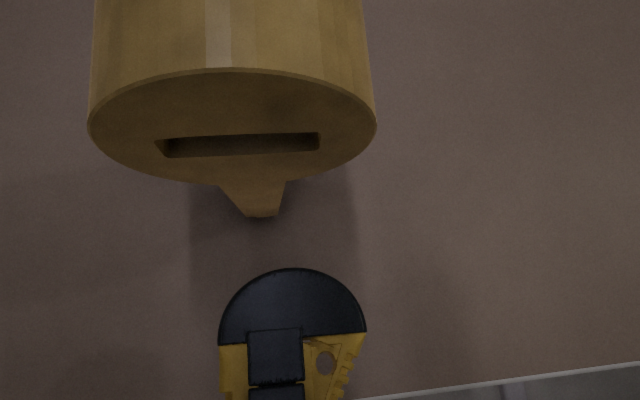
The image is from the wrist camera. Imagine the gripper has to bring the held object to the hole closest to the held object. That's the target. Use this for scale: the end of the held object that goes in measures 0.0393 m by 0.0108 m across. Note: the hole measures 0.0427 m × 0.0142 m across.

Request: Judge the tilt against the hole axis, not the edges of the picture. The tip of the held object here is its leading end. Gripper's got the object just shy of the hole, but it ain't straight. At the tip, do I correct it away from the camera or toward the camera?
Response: Toward
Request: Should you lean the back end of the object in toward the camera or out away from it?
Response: away
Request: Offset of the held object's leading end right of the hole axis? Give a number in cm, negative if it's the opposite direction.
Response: 1.1
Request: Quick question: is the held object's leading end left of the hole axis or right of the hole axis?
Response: Right
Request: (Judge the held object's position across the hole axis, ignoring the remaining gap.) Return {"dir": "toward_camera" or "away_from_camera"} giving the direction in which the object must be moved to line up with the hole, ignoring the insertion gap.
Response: {"dir": "toward_camera"}
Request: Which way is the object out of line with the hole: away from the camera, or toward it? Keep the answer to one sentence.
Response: It is out of line away from the camera.
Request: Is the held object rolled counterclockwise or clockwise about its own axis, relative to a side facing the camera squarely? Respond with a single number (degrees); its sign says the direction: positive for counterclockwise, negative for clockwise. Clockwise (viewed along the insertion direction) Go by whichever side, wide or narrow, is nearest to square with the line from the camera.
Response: -1
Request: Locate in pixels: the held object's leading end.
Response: [288, 270]
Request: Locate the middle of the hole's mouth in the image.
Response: [240, 145]
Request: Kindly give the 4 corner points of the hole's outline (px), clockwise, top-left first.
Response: [150, 138], [322, 130], [318, 151], [166, 158]
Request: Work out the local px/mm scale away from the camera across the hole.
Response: 1.5
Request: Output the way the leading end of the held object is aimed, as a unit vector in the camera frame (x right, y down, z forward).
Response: [-0.09, -0.92, 0.37]
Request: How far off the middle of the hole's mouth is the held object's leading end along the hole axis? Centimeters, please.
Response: 3.2 cm
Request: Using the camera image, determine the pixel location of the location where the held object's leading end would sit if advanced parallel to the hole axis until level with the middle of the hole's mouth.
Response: [282, 163]
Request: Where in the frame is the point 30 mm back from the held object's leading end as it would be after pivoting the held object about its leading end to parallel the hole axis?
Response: [295, 383]
